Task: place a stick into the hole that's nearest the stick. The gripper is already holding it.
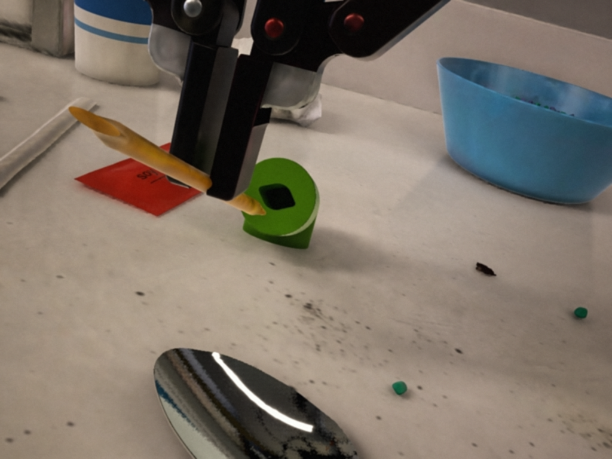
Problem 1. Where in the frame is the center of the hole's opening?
(276, 196)
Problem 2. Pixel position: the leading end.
(255, 208)
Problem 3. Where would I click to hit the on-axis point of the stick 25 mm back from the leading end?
(245, 203)
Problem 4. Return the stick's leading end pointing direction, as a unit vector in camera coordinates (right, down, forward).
[0.08, 0.05, 1.00]
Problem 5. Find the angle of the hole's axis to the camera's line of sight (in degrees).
8
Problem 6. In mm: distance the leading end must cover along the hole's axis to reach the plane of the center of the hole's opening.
Can't tell exactly from nearly end-on: probably 0 to 19 mm. A side view would settle it.
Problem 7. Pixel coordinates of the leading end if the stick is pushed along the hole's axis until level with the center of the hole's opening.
(261, 210)
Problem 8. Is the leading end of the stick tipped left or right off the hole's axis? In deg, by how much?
0°
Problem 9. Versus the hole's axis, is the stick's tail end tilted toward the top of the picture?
Yes
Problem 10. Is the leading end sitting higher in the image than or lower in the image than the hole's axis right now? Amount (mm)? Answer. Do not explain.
5.8 mm lower
